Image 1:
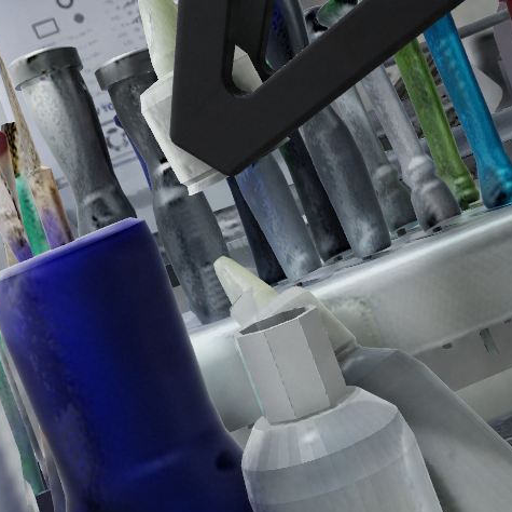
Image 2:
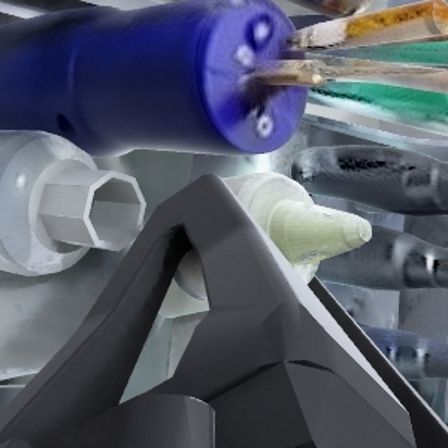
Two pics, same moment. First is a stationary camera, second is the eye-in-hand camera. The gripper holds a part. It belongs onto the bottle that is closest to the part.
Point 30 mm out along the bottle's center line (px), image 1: [221, 179]
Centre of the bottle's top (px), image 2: [115, 210]
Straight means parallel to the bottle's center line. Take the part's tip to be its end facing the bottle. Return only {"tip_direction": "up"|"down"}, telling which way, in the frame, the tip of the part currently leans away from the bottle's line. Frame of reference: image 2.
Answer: {"tip_direction": "down"}
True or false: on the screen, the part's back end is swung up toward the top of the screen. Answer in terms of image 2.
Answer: True
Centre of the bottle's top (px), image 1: [274, 320]
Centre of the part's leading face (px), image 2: [204, 240]
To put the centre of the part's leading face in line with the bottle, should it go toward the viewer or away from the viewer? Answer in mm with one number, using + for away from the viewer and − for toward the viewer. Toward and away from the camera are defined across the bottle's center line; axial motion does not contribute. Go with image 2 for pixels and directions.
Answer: 1.1
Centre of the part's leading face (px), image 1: [239, 166]
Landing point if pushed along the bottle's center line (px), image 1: [294, 313]
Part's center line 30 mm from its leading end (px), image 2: [321, 229]
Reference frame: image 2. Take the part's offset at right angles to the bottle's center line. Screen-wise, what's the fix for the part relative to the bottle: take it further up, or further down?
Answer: Take it further up on the screen.
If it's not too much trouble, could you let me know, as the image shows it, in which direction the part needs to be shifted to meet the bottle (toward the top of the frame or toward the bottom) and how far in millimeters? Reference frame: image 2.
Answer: Toward the top of the frame, 4.1 mm
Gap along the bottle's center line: 31.0 mm
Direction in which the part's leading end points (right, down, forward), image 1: [0.49, 0.86, 0.13]
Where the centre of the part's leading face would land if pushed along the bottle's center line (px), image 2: [109, 228]
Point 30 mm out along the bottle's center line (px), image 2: [206, 220]
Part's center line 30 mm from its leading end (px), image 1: [165, 30]
